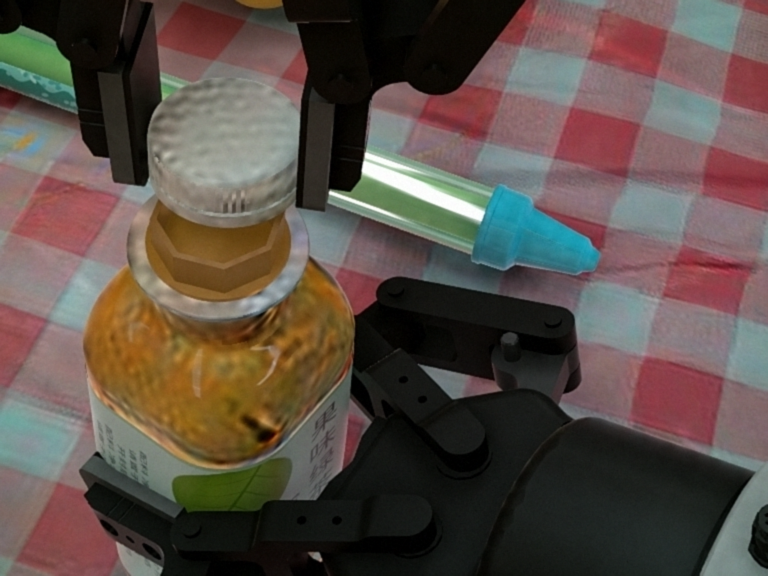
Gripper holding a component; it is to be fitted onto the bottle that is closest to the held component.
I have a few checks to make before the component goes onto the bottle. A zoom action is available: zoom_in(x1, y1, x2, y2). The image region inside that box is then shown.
zoom_in(110, 30, 400, 320)
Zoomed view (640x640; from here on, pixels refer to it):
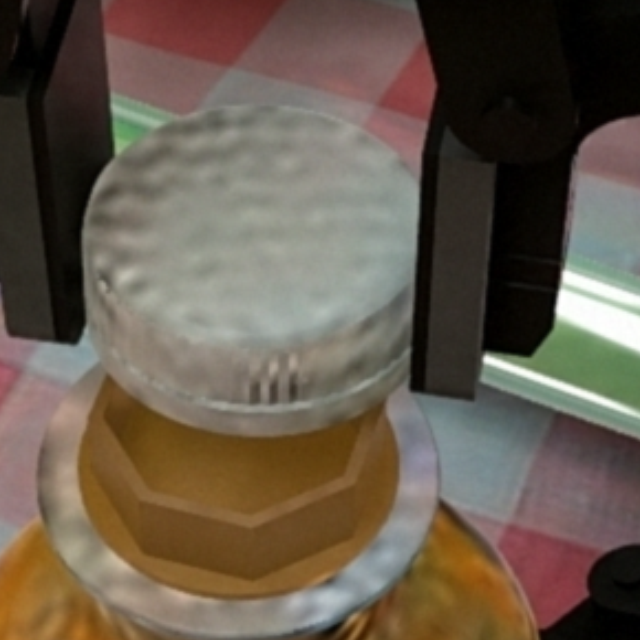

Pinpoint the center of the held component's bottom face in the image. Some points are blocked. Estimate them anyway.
[260, 310]

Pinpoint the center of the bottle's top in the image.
[237, 406]

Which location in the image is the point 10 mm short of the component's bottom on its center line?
[260, 240]

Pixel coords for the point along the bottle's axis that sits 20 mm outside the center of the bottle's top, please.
[234, 278]

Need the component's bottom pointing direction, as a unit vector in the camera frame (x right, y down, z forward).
[-0.08, 0.64, 0.76]

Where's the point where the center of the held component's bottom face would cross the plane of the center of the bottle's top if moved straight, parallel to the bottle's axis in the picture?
[260, 323]

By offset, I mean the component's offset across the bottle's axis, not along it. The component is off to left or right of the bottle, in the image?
Right

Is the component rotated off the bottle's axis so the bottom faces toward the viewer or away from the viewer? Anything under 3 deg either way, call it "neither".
toward

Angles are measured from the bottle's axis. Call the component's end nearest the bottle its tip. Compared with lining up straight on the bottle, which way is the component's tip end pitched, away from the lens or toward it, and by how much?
Toward the lens, 5°

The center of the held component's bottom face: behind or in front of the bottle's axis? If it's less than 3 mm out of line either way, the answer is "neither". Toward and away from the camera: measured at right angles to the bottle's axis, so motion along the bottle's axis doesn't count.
behind

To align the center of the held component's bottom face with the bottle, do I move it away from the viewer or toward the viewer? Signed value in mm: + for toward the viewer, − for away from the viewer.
11
